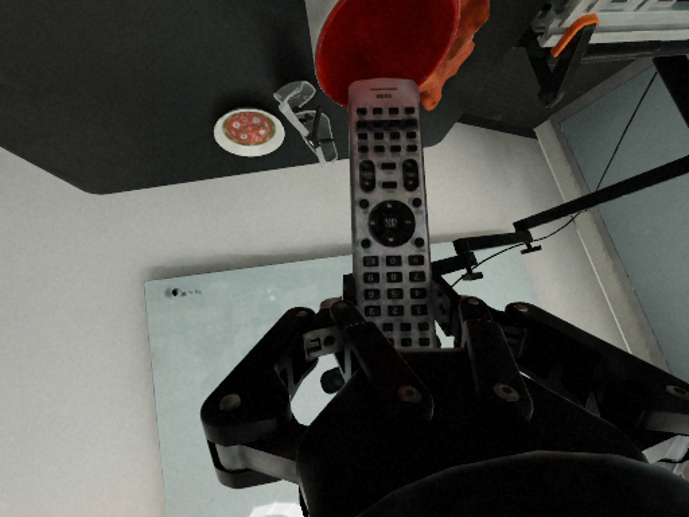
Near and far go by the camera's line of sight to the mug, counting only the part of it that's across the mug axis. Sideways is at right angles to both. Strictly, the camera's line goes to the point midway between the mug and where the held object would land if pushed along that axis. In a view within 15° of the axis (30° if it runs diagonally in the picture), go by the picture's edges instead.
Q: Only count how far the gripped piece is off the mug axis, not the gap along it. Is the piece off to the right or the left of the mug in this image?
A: The left

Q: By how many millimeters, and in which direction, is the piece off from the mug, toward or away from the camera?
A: 17 mm away from the camera

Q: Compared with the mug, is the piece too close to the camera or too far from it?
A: Too far

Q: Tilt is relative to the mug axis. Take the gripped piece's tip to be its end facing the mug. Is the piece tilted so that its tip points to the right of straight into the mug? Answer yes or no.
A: yes

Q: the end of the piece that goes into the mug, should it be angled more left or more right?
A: left

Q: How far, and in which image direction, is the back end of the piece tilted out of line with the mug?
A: 12° to the left
